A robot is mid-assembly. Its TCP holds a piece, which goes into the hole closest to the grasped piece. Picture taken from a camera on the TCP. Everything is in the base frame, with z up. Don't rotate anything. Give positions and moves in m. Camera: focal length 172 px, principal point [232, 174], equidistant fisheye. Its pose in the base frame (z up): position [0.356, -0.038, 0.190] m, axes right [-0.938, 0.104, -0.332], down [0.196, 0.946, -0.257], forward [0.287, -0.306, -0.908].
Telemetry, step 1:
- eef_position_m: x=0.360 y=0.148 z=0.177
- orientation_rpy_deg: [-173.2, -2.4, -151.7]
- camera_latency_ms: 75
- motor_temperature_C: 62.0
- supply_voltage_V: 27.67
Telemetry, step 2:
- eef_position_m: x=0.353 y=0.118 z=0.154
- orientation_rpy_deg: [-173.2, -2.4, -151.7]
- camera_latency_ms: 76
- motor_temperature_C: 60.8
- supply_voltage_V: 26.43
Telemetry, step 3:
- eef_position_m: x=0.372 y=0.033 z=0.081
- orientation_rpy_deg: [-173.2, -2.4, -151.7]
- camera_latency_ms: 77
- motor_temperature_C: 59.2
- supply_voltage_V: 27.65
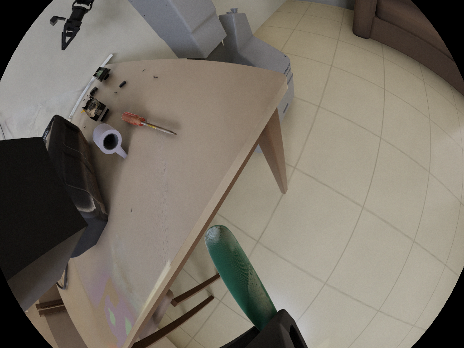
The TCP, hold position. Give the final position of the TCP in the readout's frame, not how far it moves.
x=0.372 y=0.033 z=0.081
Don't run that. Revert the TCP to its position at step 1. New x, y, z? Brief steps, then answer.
Now at x=0.372 y=0.033 z=0.081
Move by x=-0.012 y=0.115 z=0.096
x: 0.372 - 0.012 = 0.360
y: 0.033 + 0.115 = 0.148
z: 0.081 + 0.096 = 0.177
Final answer: x=0.360 y=0.148 z=0.177
